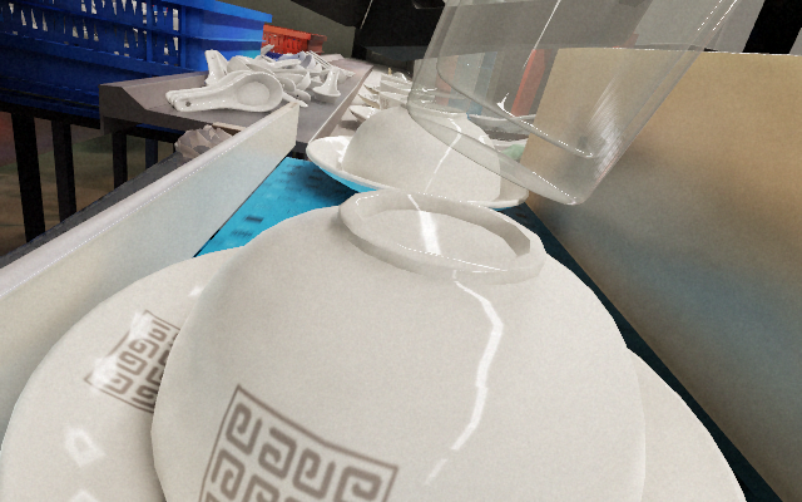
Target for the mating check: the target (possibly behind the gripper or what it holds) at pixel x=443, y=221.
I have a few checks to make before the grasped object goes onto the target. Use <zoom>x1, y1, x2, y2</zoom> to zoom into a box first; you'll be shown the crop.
<zoom>290, 0, 710, 420</zoom>
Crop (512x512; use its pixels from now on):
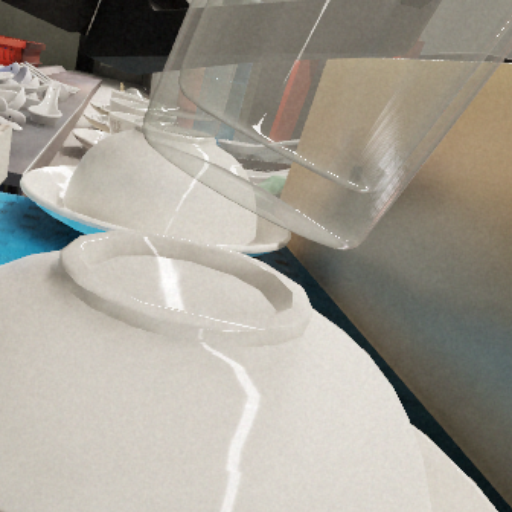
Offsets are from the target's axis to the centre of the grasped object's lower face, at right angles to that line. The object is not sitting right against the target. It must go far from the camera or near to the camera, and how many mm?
Far from the camera, by 1.7 mm.
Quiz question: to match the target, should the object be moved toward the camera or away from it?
Away from it
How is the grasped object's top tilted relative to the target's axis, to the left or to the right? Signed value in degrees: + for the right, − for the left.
15
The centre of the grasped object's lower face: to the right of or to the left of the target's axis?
Right
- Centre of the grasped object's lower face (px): (244, 193)
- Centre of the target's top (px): (187, 269)
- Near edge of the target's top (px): (170, 317)
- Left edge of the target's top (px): (64, 239)
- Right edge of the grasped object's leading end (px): (348, 250)
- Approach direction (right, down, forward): [-0.19, 0.90, 0.38]
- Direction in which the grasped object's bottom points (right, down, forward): [-0.45, 0.82, 0.35]
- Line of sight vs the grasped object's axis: 84 degrees
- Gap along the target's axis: 15.9 mm
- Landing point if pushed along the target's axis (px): (220, 281)
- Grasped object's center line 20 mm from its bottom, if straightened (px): (278, 65)
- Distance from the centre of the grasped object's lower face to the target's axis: 6.5 mm
